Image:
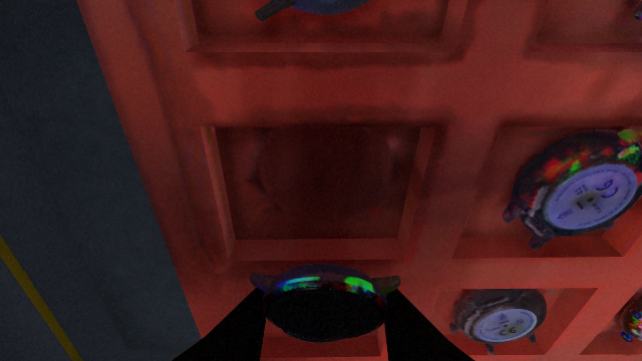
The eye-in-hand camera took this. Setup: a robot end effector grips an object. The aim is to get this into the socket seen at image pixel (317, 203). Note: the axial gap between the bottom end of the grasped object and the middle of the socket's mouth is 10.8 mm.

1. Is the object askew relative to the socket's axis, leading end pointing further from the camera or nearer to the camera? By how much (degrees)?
9.3° nearer
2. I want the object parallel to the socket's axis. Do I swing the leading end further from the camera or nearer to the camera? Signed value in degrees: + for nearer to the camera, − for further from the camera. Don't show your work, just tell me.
-9.3
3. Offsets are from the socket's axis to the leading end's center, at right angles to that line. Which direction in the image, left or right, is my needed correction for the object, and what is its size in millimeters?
Left, 2 mm
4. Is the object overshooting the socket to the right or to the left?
right
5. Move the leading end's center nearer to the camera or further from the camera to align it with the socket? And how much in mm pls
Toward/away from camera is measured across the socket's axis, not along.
30 mm nearer
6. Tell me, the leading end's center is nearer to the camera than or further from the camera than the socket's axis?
further
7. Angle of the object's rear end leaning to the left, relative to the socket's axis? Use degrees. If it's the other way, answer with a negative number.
3.8
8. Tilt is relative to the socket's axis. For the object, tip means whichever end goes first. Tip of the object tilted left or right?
Right
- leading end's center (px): (325, 287)
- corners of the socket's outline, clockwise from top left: (197, 125), (436, 126), (405, 260), (228, 260)
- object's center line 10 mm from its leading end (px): (324, 314)
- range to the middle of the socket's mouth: 10.5 cm
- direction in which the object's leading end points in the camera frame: [0.05, -0.69, 0.73]
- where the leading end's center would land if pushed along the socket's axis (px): (324, 263)
